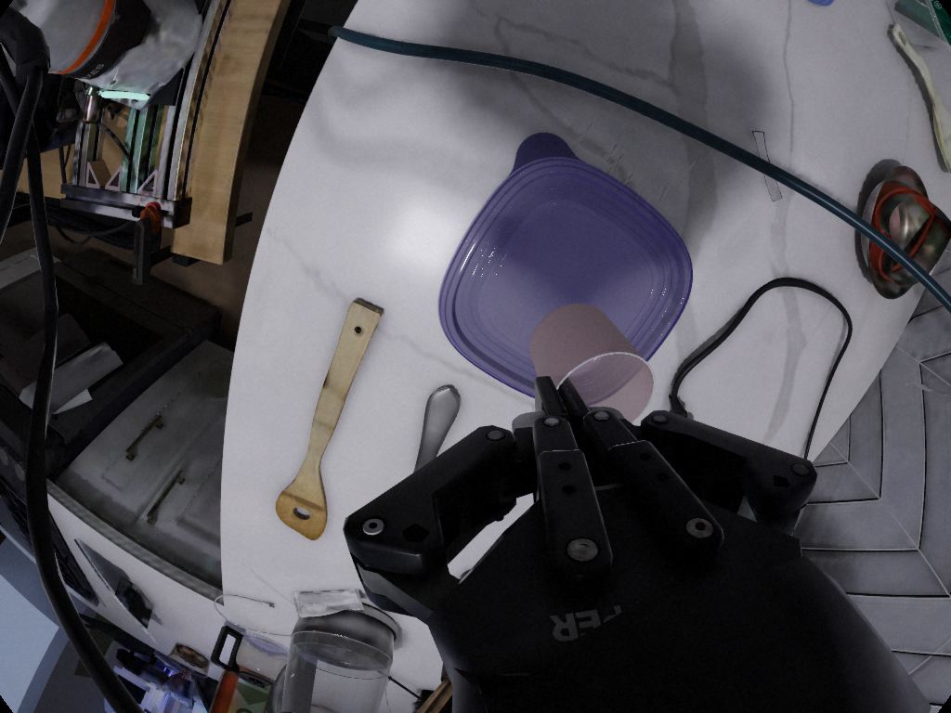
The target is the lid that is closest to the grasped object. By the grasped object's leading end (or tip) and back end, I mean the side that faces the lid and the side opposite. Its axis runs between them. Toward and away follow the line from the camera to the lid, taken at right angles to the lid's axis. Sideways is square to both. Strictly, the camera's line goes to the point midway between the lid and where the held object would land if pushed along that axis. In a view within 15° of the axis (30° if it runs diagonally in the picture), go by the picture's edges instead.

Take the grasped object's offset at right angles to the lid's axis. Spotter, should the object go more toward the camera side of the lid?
No

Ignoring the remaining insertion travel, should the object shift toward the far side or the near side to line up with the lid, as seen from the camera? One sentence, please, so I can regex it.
It should shift toward the far side.

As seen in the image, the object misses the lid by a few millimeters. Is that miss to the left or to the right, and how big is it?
To the left, 14 mm

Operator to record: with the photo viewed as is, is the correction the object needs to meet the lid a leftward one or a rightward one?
Rightward

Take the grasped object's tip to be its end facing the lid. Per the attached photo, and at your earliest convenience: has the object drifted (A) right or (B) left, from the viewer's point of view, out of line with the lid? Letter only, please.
B

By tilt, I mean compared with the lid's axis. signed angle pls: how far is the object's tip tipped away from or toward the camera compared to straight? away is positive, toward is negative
-10°

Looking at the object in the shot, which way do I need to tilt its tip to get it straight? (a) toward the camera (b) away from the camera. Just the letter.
b

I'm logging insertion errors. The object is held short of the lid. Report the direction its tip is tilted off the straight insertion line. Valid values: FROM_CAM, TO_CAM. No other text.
TO_CAM

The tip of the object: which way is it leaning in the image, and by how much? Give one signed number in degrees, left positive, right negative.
2°

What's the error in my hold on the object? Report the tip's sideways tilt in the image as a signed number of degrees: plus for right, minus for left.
-2°

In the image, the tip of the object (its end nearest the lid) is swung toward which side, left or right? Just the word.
left
